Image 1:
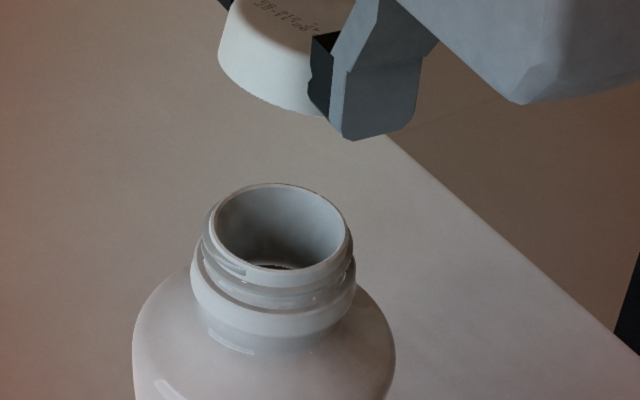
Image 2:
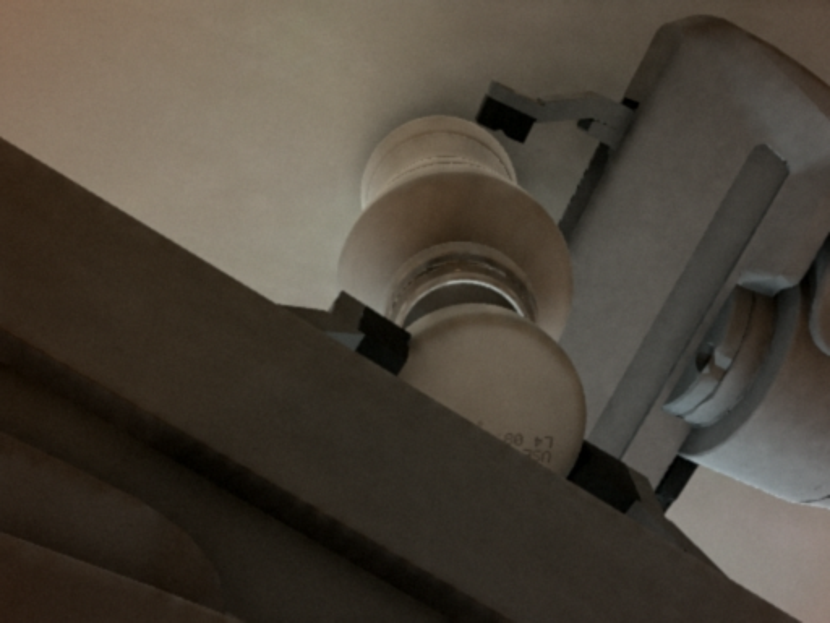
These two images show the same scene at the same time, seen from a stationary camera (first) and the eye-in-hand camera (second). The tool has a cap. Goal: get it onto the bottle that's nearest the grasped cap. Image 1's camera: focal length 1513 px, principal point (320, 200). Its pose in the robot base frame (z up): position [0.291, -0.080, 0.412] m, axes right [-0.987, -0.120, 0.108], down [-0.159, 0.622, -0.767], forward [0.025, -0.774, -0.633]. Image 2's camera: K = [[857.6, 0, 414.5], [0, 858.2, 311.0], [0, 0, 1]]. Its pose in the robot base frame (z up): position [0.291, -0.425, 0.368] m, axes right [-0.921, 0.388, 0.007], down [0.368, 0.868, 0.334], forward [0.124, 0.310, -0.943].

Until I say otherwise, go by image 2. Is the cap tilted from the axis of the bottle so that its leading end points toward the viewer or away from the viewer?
away

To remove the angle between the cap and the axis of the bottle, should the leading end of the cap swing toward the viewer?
yes
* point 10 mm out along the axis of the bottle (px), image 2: (465, 359)
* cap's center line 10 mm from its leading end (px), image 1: (313, 35)
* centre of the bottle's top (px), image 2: (462, 343)

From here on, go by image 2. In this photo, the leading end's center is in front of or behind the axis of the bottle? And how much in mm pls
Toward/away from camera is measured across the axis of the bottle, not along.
in front, 3.9 mm

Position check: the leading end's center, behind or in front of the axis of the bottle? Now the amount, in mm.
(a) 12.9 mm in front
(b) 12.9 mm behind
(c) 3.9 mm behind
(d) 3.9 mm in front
d
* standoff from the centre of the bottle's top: 41.0 mm
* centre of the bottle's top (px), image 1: (279, 225)
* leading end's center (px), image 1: (302, 75)
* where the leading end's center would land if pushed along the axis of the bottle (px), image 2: (459, 328)
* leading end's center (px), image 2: (472, 404)
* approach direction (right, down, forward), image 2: [-0.01, -0.33, 0.94]
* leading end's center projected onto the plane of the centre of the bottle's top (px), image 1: (285, 216)
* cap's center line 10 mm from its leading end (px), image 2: (479, 417)

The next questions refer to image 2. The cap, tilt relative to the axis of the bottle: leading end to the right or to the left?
left

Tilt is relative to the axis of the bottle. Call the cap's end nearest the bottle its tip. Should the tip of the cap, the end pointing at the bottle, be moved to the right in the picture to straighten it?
Yes
